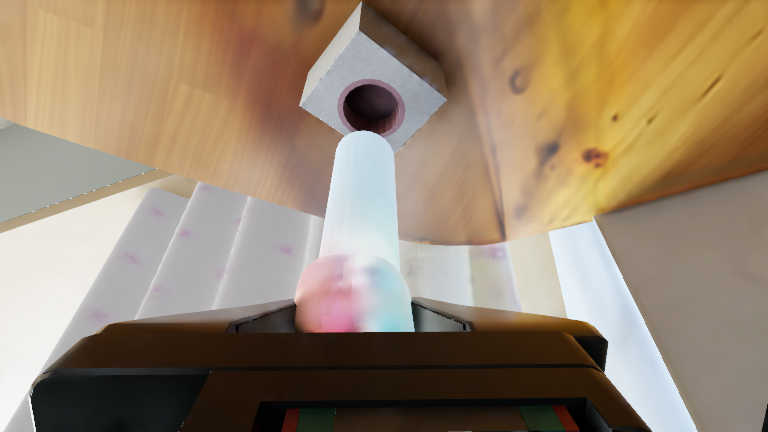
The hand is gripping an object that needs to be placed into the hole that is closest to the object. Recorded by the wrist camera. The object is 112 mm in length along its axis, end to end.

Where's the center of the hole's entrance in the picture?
(371, 110)
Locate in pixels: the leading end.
(365, 156)
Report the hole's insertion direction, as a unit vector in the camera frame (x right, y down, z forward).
[0.00, -0.64, 0.77]
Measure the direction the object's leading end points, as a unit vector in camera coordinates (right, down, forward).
[0.00, -0.55, 0.83]
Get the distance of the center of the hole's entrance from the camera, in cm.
23.4 cm
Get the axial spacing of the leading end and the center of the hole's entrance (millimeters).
29
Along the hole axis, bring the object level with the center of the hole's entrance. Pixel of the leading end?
(367, 121)
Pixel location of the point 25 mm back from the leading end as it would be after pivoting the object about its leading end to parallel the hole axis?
(363, 192)
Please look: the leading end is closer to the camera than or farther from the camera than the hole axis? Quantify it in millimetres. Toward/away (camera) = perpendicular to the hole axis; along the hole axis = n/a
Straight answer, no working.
6 mm farther
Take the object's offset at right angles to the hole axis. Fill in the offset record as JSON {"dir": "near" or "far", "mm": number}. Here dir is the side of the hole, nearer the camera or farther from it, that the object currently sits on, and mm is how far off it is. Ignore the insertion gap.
{"dir": "far", "mm": 6}
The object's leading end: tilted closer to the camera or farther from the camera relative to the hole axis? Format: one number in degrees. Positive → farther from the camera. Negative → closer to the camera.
6
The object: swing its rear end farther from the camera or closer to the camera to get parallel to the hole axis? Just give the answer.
farther
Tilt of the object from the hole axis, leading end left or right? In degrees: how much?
0°
